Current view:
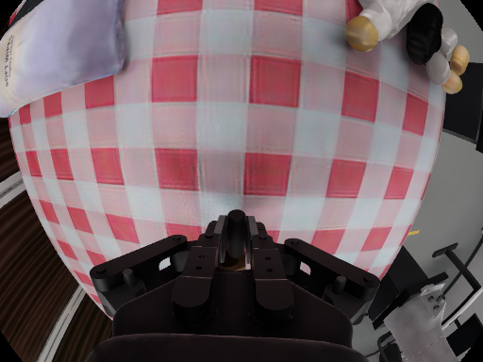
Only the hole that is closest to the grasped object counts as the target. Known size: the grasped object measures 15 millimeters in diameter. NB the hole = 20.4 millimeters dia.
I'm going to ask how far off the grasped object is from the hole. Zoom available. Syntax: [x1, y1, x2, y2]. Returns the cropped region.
[190, 180, 290, 280]
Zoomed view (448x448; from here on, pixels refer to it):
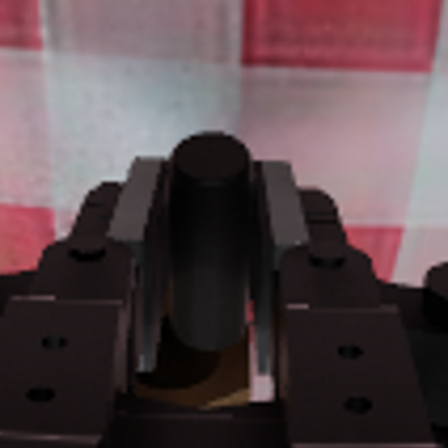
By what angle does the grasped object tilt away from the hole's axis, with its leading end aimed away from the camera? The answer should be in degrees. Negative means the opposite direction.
5
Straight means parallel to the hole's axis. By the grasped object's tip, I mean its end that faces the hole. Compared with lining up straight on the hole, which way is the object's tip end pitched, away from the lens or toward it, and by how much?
Away from the lens, 5°
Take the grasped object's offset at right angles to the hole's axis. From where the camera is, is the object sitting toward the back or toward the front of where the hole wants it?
back
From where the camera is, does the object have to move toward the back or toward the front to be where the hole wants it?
front
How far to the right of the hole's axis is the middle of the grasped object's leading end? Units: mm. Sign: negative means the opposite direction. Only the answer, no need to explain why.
7.6
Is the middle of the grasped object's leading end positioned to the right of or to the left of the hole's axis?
Right
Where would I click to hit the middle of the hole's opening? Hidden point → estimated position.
(171, 351)
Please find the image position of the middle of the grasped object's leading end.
(209, 321)
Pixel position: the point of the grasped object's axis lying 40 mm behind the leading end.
(210, 166)
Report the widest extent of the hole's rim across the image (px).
104 px
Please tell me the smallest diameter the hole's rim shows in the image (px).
74 px
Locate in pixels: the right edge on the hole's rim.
(223, 350)
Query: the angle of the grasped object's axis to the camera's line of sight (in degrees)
40 degrees
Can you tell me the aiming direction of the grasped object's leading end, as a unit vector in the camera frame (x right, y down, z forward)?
[-0.02, 0.87, 0.50]
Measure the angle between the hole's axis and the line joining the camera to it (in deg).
43 degrees
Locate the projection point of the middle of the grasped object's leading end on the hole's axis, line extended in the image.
(170, 332)
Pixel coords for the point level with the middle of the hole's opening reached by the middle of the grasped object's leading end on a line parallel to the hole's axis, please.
(209, 339)
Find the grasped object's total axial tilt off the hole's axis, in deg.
5 degrees
